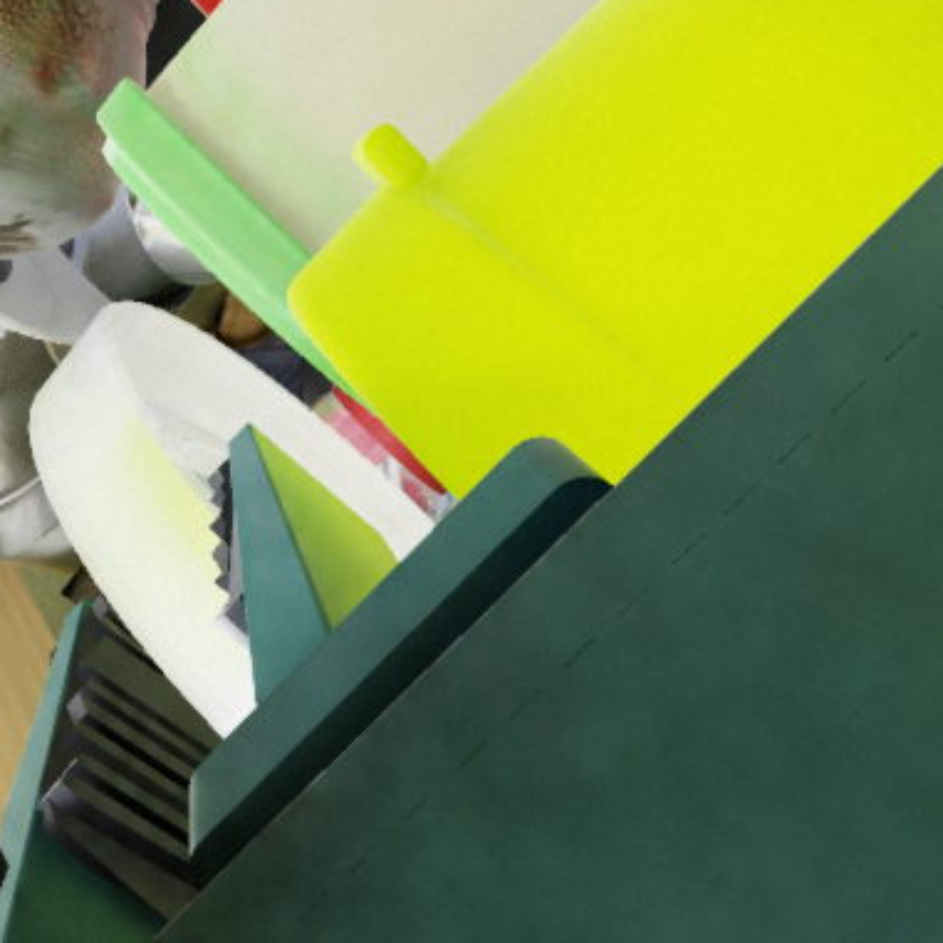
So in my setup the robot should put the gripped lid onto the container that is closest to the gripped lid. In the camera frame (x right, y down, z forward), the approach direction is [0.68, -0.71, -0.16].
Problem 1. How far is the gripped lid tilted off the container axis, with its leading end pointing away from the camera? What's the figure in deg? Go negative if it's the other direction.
-0.3

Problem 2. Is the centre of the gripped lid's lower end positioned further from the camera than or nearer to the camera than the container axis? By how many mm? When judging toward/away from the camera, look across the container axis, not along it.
Unclear from this view: somewhere between 12.0 mm nearer and 11.0 mm further. A closer look or another angle would help.

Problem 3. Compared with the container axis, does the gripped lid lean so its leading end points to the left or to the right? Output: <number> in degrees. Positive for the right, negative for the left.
0.5

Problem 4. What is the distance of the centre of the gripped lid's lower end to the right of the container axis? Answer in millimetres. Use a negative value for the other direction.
-15.8

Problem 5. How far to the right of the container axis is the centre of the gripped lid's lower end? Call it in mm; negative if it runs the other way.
-15.8
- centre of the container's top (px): (539, 536)
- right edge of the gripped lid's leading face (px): (665, 823)
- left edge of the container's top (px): (298, 301)
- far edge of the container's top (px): (543, 516)
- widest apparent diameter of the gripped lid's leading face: 785 px
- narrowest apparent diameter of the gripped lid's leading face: 150 px
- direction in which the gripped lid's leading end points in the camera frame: [0.69, -0.71, -0.17]
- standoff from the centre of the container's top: 19.1 mm
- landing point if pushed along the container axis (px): (472, 473)
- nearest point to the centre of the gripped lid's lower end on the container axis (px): (463, 611)
